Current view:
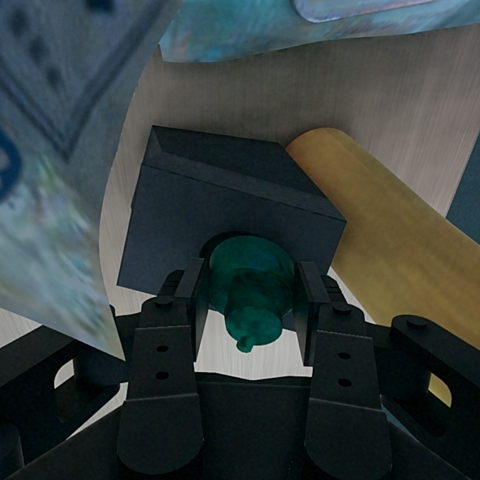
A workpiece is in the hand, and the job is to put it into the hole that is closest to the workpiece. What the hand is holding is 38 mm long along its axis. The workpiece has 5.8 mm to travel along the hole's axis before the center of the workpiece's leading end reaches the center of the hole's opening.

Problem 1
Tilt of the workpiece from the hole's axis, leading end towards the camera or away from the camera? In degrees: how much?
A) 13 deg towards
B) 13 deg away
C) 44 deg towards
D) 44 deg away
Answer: A

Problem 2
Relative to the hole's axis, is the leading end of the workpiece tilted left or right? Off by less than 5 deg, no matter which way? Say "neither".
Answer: neither

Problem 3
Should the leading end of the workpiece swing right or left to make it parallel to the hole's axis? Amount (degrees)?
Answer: right, 1 deg

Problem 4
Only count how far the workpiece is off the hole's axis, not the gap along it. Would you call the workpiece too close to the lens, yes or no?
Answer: Yes

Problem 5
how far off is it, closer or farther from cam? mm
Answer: closer, 2.6 mm

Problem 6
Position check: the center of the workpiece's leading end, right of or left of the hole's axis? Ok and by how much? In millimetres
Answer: right, 4.2 mm

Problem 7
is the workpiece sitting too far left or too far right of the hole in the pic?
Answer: too far right

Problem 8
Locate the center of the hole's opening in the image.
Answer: (241, 267)

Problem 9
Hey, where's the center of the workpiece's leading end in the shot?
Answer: (251, 266)

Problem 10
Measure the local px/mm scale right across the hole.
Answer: 2.3

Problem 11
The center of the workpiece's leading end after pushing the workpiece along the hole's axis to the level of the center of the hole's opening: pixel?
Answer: (251, 261)
